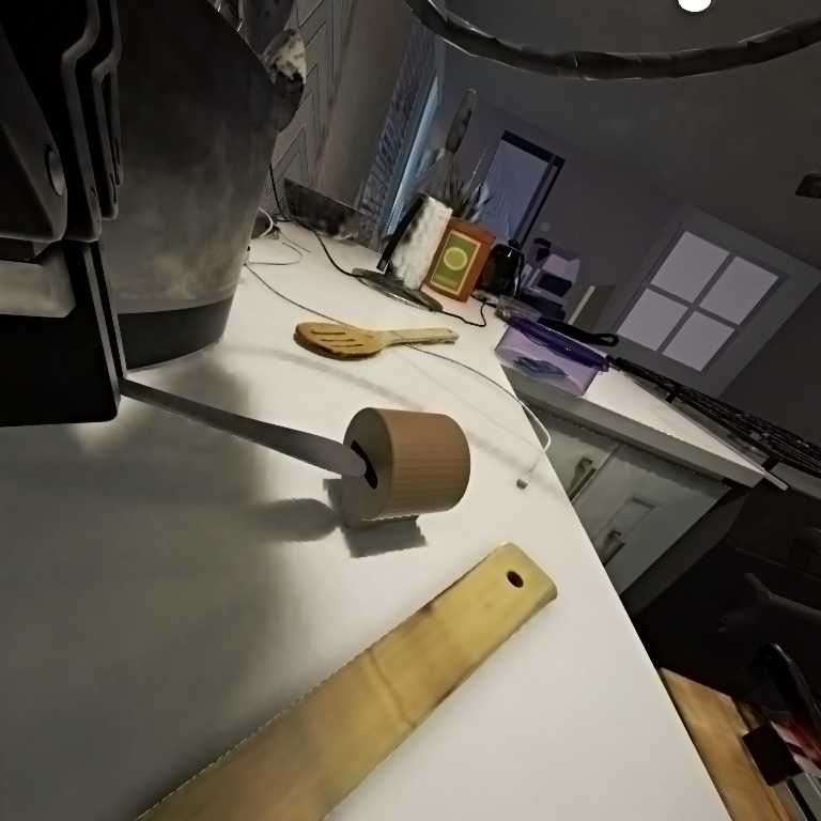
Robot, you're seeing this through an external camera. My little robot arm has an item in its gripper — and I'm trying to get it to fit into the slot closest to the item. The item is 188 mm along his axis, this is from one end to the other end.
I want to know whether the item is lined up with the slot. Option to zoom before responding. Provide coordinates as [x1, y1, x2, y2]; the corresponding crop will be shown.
[130, 270, 470, 610]
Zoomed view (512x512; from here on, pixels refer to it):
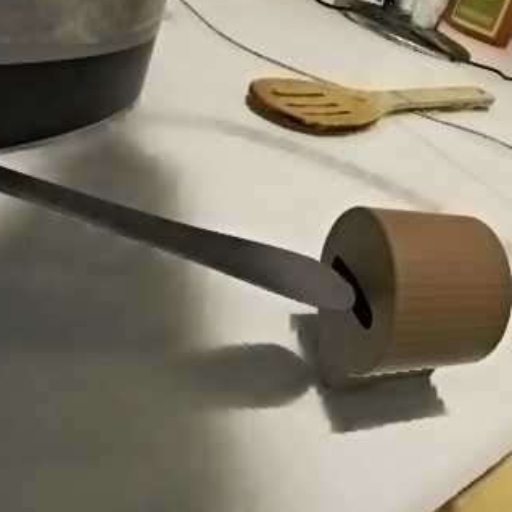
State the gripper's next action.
Tilt the item's rear end 13.0° toward the bottom of the picture and 12.8° away from the viewer, pivoting on its leading end. Then slide it straight in.
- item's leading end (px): (350, 290)
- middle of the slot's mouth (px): (351, 289)
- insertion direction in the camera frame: [0.82, 0.07, 0.57]
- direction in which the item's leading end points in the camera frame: [0.65, 0.32, 0.69]
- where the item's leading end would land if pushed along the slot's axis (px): (351, 290)
